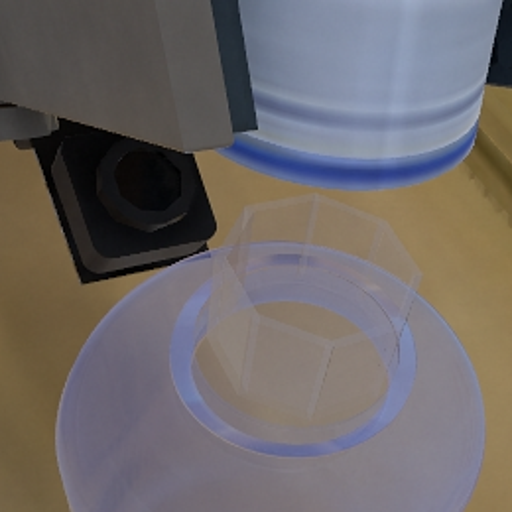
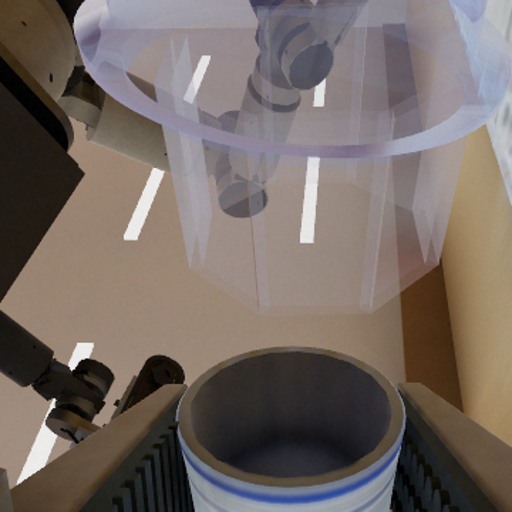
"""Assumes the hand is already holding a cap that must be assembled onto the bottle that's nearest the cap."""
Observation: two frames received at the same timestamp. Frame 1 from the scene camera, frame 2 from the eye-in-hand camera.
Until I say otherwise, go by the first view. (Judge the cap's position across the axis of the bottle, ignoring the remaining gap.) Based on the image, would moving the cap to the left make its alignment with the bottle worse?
Yes
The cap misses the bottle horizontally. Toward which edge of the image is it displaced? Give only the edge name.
left
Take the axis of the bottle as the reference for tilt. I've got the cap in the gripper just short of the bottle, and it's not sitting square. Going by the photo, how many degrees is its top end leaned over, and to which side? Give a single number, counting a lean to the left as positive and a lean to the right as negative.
6°
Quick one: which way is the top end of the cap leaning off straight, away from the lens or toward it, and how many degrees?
Away from the lens, 8°
